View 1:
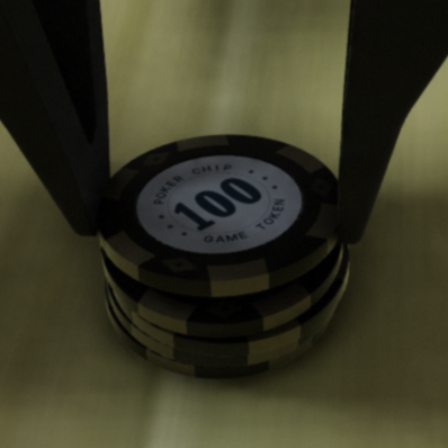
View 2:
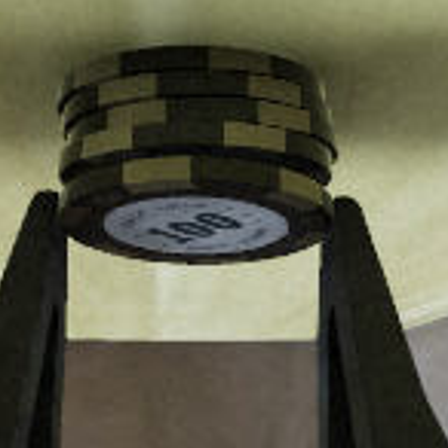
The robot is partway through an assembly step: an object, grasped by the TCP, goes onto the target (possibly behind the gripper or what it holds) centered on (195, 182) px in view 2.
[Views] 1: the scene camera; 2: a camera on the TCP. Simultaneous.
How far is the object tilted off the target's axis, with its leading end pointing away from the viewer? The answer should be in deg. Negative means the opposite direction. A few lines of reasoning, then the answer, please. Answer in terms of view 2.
If it were straight, the object would be seen about 78° from end-on
It's seen about 71° from end-on
Its tail end leans 78 - 71 = 7° toward the viewer, so its leading end points away from the viewer
Answer: 7

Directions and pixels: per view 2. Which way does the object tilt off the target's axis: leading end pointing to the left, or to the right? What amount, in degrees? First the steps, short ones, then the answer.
Leading end at (195, 207)
10 mm back along its center line: (194, 273)
If it were straight, that would be at (195, 274)
The difference has a component of 1.3 px to the left
At about 6.97 px/mm, that's 1.3 / 6.97 = 0.2 mm
Its tail end leans asin(0.2 / 10) = 1° that way, so its leading end points to the right
Answer: Right, 1 deg
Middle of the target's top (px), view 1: (220, 232)
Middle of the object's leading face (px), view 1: (219, 217)
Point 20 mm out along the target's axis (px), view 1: (214, 141)
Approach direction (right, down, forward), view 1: [0.10, 0.72, 0.69]
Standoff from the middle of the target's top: 3.7 mm
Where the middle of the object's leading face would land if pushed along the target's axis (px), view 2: (195, 183)
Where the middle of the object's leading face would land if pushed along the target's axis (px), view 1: (220, 233)
